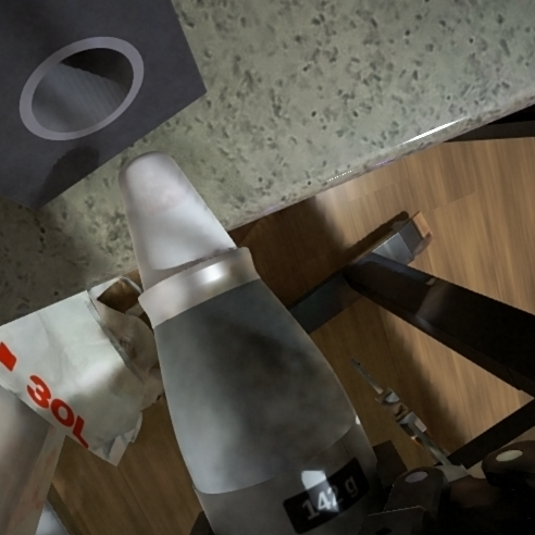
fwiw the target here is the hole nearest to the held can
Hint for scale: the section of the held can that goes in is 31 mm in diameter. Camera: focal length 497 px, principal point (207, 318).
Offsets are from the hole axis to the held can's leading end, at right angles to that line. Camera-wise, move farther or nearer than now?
Nearer

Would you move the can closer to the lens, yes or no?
Yes

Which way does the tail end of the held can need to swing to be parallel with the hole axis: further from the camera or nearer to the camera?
Nearer

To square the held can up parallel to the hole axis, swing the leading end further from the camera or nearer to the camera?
Further

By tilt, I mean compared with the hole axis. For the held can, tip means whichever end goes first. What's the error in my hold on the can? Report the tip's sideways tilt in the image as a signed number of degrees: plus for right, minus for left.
6°

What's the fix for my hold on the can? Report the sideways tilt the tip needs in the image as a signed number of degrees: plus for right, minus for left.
-6°
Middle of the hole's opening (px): (84, 93)
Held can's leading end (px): (141, 162)
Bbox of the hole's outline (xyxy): [31, 47, 133, 132]
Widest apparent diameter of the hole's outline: 111 px
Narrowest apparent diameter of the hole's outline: 73 px
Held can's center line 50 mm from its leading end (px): (210, 311)
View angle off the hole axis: 55°
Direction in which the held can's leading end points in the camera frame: [-0.42, -0.91, 0.02]
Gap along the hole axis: 24.4 mm
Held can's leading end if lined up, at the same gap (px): (123, 159)
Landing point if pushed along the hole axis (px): (103, 98)
